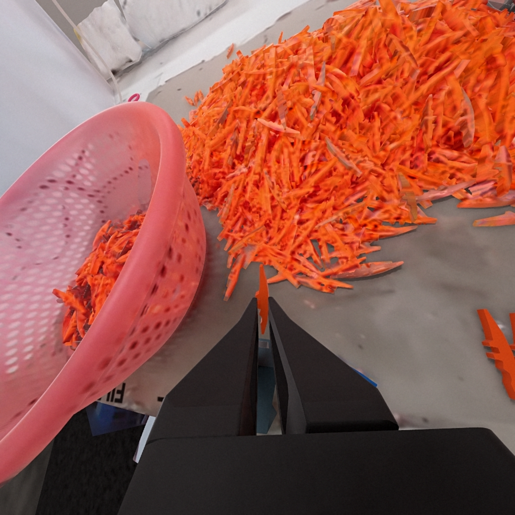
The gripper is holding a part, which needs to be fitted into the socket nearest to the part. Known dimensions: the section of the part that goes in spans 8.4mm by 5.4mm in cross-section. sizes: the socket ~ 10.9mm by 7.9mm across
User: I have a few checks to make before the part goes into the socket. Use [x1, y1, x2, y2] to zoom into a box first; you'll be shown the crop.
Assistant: [210, 280, 310, 380]
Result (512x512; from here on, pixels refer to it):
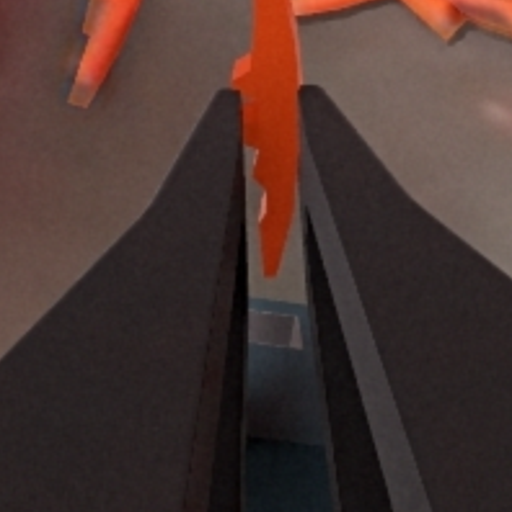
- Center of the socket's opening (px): (260, 326)
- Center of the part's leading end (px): (272, 263)
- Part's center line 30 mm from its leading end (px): (270, 60)
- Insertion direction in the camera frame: [-0.16, 0.99, 0.05]
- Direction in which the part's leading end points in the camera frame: [0.02, 0.96, 0.27]
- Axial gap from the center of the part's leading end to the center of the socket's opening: 13 mm
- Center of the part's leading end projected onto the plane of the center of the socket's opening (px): (256, 355)
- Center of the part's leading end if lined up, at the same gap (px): (274, 240)

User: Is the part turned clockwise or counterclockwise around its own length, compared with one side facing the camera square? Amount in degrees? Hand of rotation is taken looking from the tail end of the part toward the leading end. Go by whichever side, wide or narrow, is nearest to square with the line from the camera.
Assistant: Clockwise, 4°

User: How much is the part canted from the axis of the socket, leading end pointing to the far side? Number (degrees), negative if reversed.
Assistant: 14

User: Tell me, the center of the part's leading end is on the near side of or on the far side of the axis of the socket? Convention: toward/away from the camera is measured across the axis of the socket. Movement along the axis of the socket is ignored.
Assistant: Near side

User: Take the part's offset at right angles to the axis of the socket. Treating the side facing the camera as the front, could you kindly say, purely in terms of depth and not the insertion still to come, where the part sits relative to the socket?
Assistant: In front of it

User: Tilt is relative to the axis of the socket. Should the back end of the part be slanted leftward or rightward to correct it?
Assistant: It should be slanted rightward.

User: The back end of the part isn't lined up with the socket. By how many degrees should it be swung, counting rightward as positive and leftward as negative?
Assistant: +9°
